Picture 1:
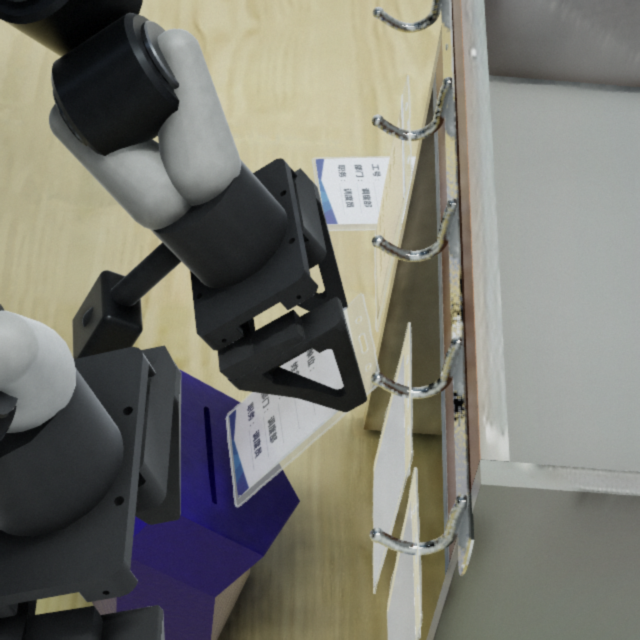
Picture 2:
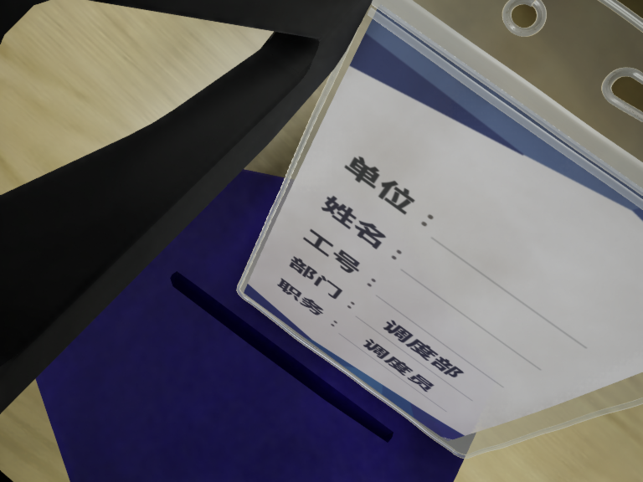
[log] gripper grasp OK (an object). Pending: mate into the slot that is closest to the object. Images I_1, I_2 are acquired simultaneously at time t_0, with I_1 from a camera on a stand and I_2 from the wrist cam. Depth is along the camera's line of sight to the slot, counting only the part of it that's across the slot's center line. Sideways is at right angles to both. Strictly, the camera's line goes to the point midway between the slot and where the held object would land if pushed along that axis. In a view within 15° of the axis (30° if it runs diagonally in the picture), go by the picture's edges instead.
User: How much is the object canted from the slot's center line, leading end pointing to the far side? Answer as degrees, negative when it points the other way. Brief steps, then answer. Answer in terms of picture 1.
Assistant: Leading end at (230, 461)
50 mm back along its center line: (287, 410)
If it were straight, that would be at (286, 410)
The difference has a component of 0.7 px to the far side
At about 0.87 px/mm, that's 0.7 / 0.87 = 0.8 mm
Its back end leans asin(0.8 / 50) = 1° that way, so its leading end points to the near side
=> -1
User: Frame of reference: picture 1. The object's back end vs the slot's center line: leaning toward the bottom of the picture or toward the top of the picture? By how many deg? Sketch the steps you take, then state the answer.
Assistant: Leading end at (230, 461)
50 mm back along its center line: (287, 410)
If it were straight, that would be at (286, 410)
The difference has a component of 0.8 px toward the bottom of the picture
At about 1.78 px/mm, that's 0.8 / 1.78 = 0.4 mm
Its back end leans asin(0.4 / 50) = 0° that way
=> 0°
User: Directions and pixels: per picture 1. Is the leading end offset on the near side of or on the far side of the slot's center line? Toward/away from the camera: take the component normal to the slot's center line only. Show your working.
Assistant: Picture 1: leading end at (230, 461), slot at (209, 453)
Picture 2: leading end at (346, 374), slot at (280, 357)
Let g be the gap along the axis, d the offset away from picture 1's camera, and s the offset downward in picture 1
s ≈ 11.3 mm
In picture 1 it looks 5.4 mm out along the axis: 0.85 g + 0.53 d = 5.4
In picture 2 it looks 16.6 mm across the axis (right is positive): -0.87 d + 0.5 s = 16.6
Solving: g = 14.2 mm, d = -12.6 mm
=> near side
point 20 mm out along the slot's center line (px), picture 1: (231, 433)
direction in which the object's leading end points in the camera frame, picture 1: [-0.67, 0.60, 0.43]
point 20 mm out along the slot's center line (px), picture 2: (297, 336)
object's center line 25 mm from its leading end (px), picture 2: (381, 346)
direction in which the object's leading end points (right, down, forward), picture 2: [-0.29, 0.44, 0.85]
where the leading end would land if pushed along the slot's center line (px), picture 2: (330, 386)
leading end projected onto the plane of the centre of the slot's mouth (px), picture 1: (214, 475)
